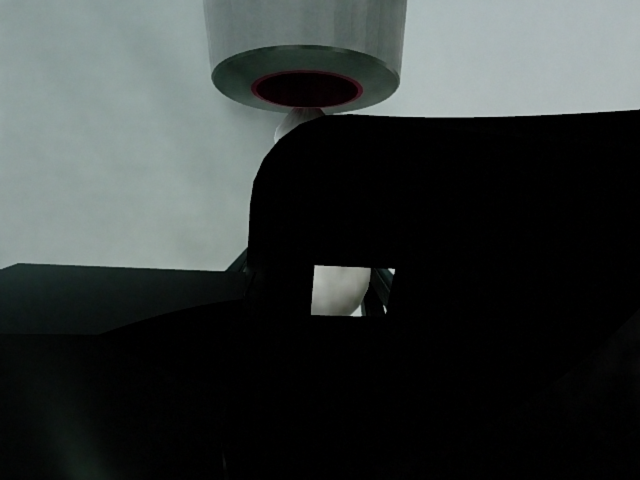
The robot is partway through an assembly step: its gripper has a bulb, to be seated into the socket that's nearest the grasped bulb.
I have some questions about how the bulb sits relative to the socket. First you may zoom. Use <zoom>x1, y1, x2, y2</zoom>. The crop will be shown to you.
<zoom>190, 0, 400, 210</zoom>
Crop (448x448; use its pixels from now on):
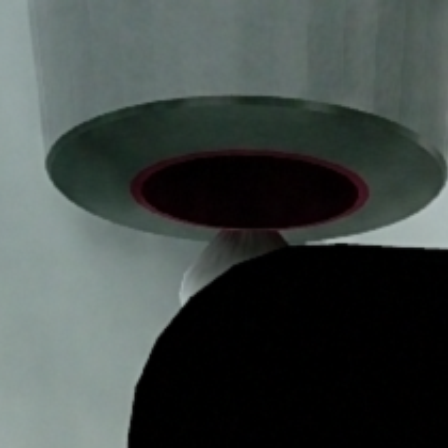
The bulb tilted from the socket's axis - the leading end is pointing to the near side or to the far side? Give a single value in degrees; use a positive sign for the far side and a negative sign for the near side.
-14
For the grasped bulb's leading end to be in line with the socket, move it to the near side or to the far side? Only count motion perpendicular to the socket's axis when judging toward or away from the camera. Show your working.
Leading end at (249, 230), socket at (251, 199)
Gap along the axis ≈ 3.6 mm
Pushed straight in, it lands at (249, 206)
Its miss has a component of 7.2 px to the far side
Scale that way ≈ 1.89 px/mm
Offset = 7.2 / 1.89 = 3.8 mm
=> Near side
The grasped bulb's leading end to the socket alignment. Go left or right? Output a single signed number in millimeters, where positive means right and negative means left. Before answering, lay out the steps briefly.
Leading end at (249, 230), socket at (251, 199)
Gap along the axis ≈ 3.6 mm
Pushed straight in, it lands at (249, 206)
Its miss has a component of 2.2 px left
Scale that way ≈ 5.84 px/mm
Offset = 2.2 / 5.84 = 0.4 mm
=> 0.4
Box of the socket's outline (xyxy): [141, 155, 358, 228]
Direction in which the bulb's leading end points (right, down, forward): [0.01, -0.86, -0.51]
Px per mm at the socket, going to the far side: 2.0
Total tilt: 14 deg
